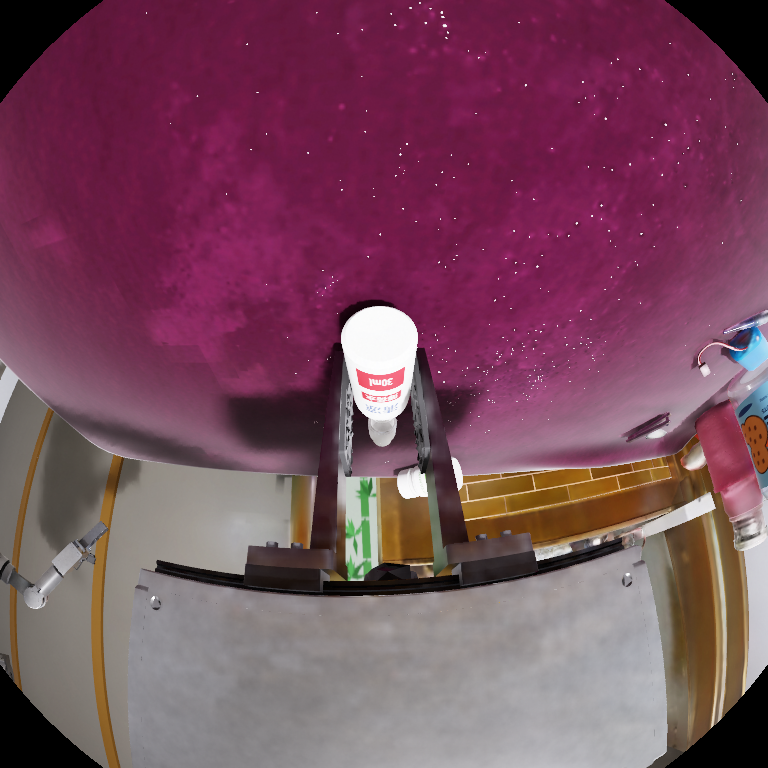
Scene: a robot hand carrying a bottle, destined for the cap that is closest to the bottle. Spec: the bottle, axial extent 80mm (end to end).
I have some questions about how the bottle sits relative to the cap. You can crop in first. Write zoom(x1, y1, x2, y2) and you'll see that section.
zoom(290, 350, 430, 490)
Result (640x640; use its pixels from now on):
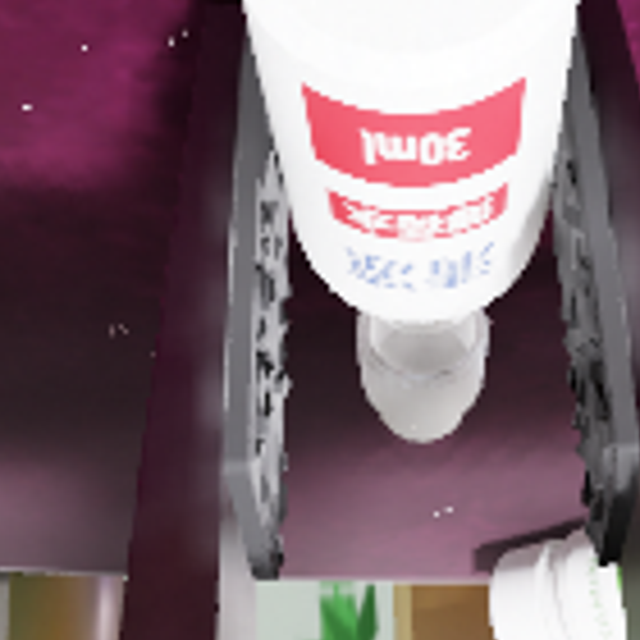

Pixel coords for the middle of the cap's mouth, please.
(422, 326)

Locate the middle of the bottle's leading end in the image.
(422, 282)

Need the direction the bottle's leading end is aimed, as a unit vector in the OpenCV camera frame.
[0.01, 0.44, 0.90]

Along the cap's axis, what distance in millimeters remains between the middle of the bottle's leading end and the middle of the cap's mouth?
19.8 mm

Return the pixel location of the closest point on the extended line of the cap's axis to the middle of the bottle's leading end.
(423, 258)

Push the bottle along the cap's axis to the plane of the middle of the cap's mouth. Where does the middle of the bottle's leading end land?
(421, 348)

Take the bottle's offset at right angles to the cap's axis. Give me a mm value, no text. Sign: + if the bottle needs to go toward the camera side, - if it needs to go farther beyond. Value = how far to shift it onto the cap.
-3.4

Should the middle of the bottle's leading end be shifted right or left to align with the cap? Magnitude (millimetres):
0.1 mm right

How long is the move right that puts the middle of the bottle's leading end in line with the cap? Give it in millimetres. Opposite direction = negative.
0.1

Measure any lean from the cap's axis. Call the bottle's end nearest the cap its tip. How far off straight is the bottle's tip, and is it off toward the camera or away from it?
7°, away from the camera

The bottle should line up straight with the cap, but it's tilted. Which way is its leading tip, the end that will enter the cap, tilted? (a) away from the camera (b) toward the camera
a
